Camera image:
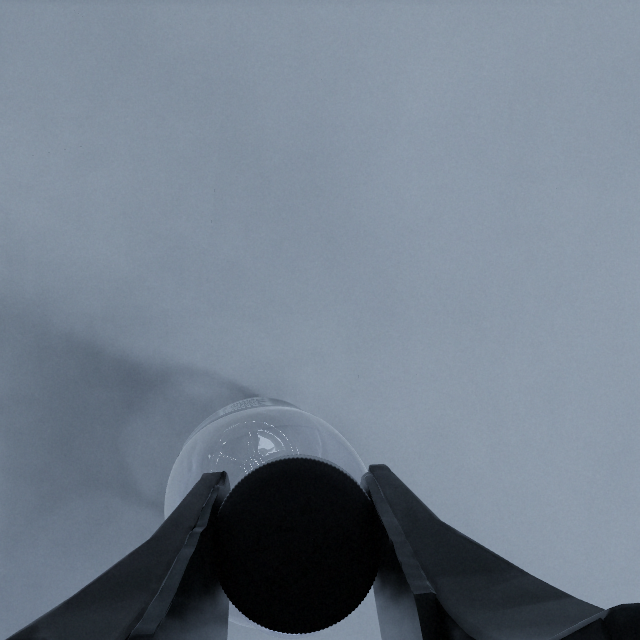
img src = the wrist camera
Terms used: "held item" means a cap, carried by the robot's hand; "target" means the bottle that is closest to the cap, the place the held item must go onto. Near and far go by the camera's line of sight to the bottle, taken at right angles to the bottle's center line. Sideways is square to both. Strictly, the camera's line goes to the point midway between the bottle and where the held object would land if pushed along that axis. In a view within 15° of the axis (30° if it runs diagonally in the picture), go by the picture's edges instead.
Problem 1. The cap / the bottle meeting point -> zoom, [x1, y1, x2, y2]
[170, 300, 510, 640]
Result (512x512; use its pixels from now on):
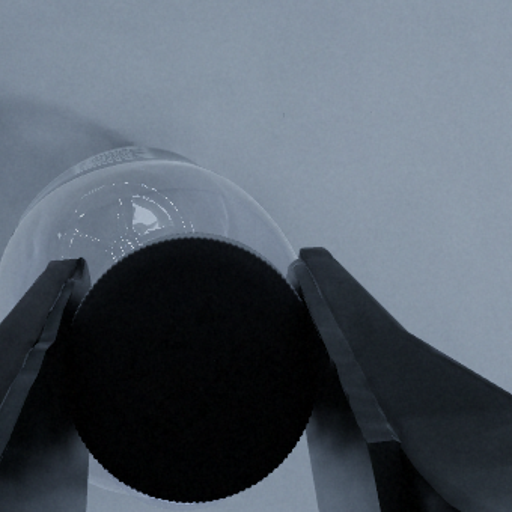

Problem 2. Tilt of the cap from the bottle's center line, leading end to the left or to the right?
right

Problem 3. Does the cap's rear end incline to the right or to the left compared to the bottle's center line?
left

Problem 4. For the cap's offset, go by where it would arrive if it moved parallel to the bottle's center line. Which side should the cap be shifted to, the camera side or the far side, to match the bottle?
The far side, 8.7 mm.

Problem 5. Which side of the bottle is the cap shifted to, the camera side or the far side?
The camera side, 8.7 mm.

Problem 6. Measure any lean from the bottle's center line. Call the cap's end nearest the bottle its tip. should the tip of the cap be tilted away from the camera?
no

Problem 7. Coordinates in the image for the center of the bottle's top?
(189, 412)

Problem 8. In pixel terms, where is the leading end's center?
(192, 352)

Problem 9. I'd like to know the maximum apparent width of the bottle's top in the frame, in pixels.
195 px

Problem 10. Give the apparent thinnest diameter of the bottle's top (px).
181 px

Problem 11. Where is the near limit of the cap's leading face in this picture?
(145, 242)

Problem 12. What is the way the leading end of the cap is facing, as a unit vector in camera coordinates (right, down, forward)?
[-0.02, 0.17, 0.99]

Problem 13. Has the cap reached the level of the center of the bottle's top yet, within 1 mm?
no

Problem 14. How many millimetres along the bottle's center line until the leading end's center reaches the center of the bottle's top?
6.8 mm

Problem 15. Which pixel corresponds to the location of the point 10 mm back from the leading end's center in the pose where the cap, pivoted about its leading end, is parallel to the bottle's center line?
(203, 372)

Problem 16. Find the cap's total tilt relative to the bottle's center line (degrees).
10°
